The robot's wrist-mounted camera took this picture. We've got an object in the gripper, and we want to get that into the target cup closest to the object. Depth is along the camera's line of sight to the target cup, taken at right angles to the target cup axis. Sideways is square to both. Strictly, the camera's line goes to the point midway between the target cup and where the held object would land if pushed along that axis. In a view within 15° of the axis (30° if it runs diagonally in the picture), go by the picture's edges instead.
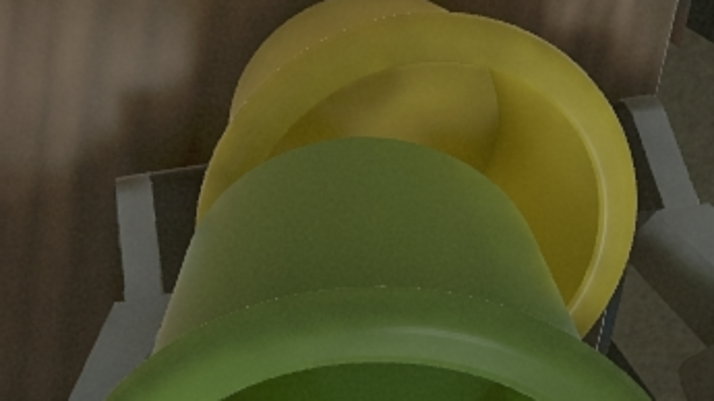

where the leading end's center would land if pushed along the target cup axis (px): (343, 244)
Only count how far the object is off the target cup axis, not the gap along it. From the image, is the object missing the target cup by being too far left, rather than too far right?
Yes
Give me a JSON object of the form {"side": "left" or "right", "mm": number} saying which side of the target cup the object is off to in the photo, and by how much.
{"side": "left", "mm": 9.4}
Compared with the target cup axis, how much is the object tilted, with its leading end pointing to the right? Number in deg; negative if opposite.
10
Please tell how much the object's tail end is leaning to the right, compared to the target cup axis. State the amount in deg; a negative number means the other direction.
-10
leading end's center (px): (362, 296)
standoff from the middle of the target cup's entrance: 11.8 mm
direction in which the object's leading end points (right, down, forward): [0.02, -0.36, 0.93]
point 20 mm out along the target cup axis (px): (473, 328)
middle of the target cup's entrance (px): (425, 236)
